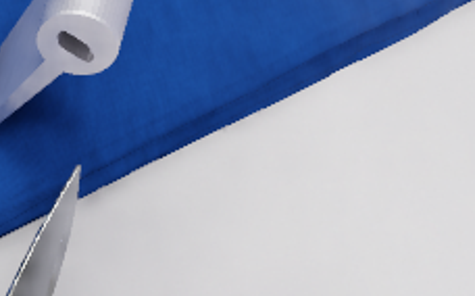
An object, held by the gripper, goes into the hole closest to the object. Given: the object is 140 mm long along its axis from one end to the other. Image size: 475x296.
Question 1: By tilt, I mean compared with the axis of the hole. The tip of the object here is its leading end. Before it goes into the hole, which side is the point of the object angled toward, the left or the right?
It's angled toward the right.

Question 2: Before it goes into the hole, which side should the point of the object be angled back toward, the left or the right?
It should be angled back toward the left.

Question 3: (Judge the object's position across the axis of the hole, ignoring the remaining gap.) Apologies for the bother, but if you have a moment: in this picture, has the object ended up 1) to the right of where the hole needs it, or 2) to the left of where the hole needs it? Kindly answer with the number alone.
1

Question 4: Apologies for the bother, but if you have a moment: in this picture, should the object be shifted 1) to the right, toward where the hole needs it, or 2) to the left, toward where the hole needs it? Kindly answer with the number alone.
2

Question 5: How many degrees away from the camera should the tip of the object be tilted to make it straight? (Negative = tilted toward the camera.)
4°

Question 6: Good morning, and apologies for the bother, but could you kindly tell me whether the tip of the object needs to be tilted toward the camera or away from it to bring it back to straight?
Away

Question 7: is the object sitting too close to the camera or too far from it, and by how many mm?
too far from the camera, 1.7 mm

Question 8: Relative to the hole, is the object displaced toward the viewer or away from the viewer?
Away from the viewer
